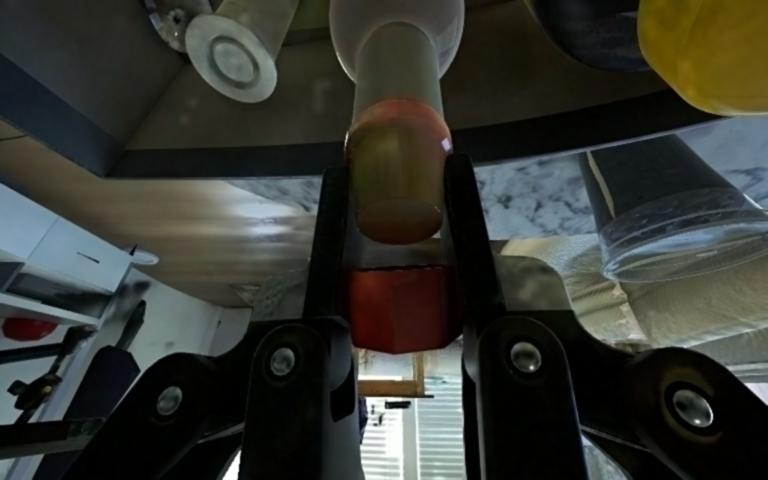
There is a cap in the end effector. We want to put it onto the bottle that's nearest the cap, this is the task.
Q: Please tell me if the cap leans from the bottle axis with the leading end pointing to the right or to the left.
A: left
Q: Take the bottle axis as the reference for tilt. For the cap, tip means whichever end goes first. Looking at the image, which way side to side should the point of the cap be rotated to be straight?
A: Right
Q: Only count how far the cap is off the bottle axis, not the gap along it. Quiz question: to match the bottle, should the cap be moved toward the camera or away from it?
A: Toward it
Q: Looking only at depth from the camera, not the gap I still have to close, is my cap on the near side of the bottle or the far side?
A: It's on the far side.
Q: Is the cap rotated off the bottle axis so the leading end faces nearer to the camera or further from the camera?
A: nearer
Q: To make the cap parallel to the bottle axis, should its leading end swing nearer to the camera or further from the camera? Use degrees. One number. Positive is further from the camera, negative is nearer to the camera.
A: 27
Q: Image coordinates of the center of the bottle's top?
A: x=399, y=224
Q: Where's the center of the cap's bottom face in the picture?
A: x=400, y=267
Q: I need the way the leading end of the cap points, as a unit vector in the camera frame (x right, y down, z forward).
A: [-0.06, -1.00, 0.05]
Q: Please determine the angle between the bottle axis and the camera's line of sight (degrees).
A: 57
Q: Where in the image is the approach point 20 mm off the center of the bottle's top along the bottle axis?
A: x=400, y=322
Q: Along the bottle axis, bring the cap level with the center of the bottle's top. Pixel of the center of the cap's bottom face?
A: x=399, y=240
